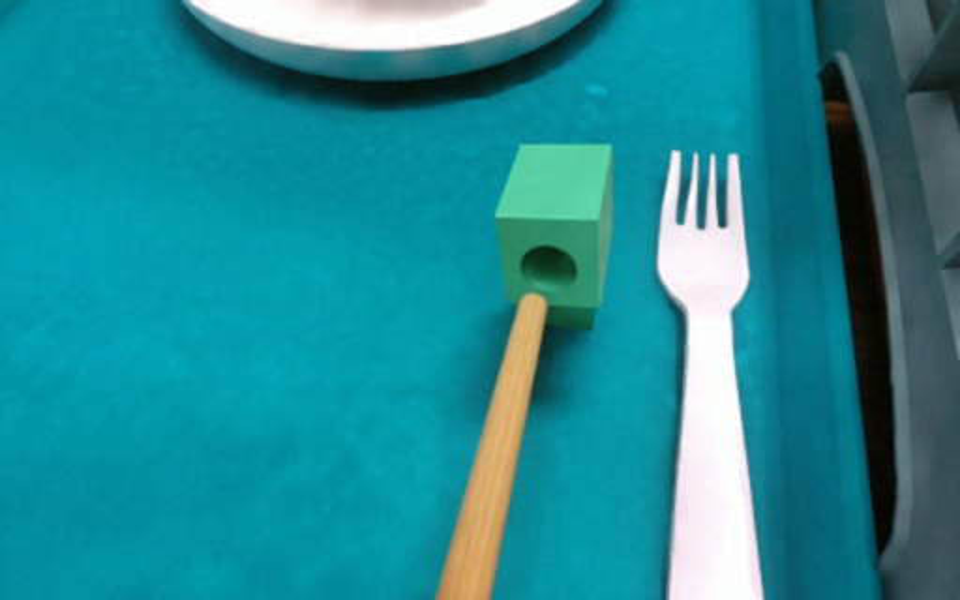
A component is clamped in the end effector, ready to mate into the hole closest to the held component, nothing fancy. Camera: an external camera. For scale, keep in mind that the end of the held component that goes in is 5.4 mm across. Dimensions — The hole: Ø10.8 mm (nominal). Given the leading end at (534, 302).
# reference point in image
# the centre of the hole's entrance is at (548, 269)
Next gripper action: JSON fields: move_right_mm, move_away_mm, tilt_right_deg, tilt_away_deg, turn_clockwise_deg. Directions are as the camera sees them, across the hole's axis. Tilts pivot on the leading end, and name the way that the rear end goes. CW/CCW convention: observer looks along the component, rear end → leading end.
{"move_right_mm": 1.1, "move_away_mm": 1.6, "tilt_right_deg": -1, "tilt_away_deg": 2, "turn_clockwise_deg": 0}
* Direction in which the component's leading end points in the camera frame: [0.20, -0.62, 0.76]
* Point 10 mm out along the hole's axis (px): (539, 303)
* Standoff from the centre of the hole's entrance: 12 mm
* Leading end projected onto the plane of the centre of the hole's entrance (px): (544, 261)
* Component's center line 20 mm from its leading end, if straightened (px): (512, 384)
